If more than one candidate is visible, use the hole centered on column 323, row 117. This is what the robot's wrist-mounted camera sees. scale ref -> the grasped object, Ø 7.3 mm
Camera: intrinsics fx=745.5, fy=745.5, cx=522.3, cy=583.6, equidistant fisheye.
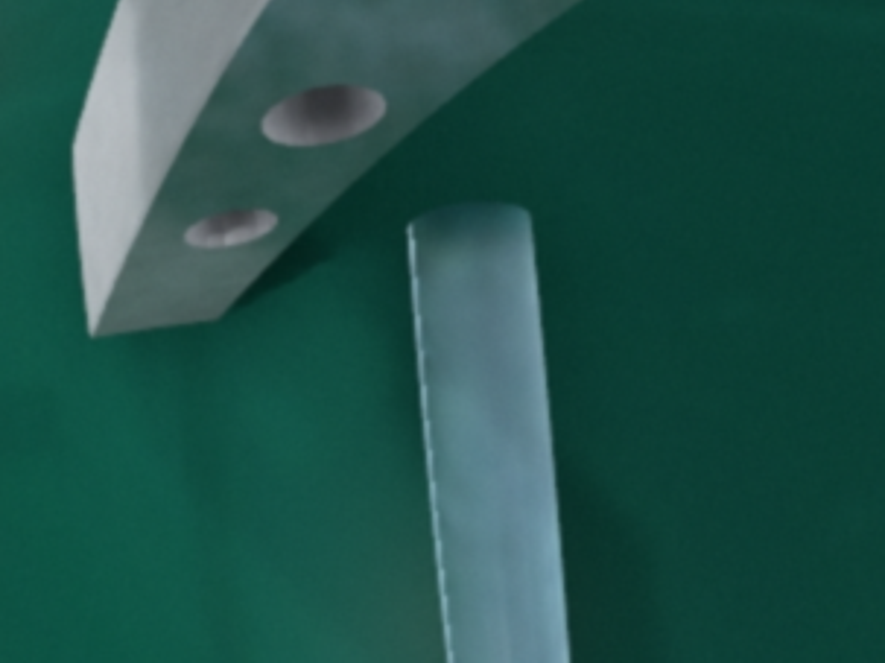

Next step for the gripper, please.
Tilt the grasped object's rear end 6.3° right, pivoting on its leading end. Shift the grasped object 8 mm left. Then slide it straight in.
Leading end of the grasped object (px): (469, 223)
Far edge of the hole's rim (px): (333, 142)
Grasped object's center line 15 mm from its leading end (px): (490, 465)
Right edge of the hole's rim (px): (386, 103)
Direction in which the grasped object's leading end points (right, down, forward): [-0.09, -0.98, -0.15]
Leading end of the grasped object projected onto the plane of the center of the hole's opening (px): (442, 92)
